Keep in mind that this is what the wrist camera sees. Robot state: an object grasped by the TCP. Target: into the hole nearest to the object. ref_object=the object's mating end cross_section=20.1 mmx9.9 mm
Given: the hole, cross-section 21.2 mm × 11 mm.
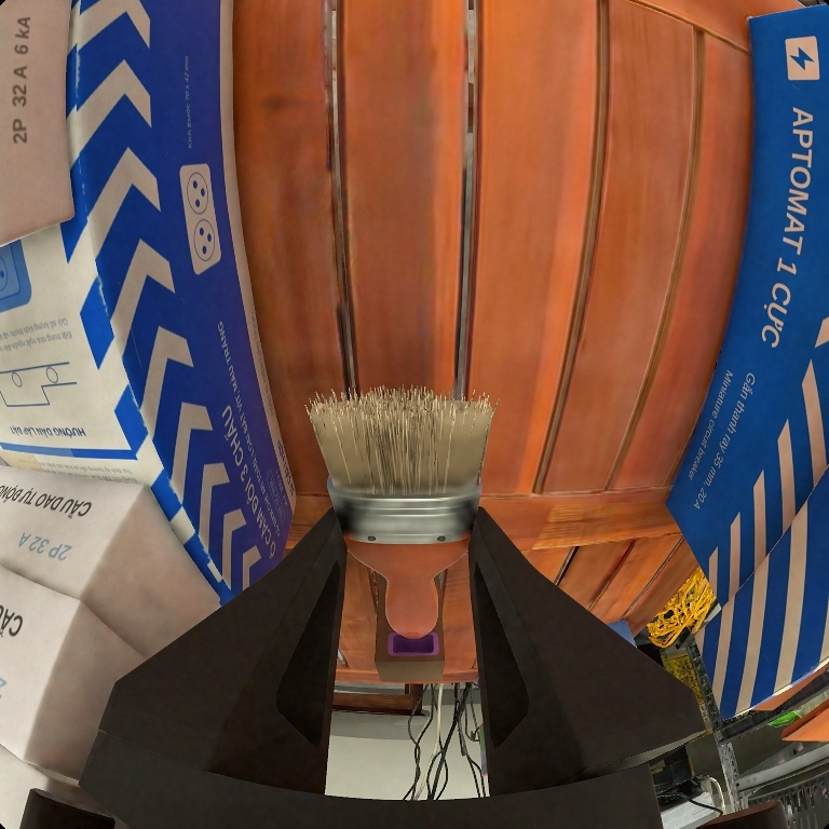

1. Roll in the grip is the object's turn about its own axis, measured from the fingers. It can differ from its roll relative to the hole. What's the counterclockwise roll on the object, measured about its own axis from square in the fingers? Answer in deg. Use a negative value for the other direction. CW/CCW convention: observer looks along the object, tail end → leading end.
0

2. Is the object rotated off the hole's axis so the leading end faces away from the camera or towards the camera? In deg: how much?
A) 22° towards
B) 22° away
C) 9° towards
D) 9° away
D

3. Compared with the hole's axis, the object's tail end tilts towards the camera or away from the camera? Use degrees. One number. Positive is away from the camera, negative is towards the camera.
-9

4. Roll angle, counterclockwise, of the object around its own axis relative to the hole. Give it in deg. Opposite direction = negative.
-1

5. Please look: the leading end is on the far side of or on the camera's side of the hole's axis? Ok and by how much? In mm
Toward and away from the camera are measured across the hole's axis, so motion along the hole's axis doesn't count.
Far side, 4.3 mm

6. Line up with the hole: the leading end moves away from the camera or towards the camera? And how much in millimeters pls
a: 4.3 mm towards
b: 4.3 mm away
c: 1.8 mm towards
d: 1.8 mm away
a

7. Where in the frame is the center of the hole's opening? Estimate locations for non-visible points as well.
[413, 644]

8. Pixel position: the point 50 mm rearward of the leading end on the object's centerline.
[411, 603]

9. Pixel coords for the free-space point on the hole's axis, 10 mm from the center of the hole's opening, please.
[412, 637]

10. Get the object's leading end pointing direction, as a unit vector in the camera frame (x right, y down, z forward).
[0.01, 0.71, 0.70]

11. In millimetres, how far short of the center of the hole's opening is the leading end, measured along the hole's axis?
5.8 mm

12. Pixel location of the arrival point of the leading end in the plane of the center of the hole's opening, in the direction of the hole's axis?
[413, 636]

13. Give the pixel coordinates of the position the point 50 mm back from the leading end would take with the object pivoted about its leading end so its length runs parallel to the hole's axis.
[411, 586]
